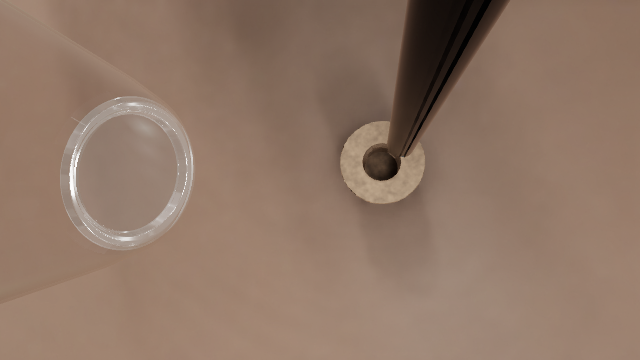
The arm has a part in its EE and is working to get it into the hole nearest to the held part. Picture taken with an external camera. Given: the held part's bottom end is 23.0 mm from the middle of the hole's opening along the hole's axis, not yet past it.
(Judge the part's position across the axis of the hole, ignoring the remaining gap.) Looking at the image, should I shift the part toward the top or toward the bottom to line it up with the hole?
Shift it toward the bottom of the image.
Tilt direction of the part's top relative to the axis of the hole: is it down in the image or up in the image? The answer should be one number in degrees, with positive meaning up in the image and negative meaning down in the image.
1
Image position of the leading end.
[400, 144]
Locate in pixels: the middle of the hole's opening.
[381, 161]
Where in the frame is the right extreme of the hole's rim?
[401, 161]
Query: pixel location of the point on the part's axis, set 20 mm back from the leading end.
[410, 118]
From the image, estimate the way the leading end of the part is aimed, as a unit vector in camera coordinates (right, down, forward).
[0.19, 0.08, 0.98]
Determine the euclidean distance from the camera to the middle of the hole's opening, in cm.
9.0 cm
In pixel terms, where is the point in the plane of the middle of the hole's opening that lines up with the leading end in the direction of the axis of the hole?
[395, 159]
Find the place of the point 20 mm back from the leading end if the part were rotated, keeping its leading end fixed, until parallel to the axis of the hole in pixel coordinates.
[410, 120]
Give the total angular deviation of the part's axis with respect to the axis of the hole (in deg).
1
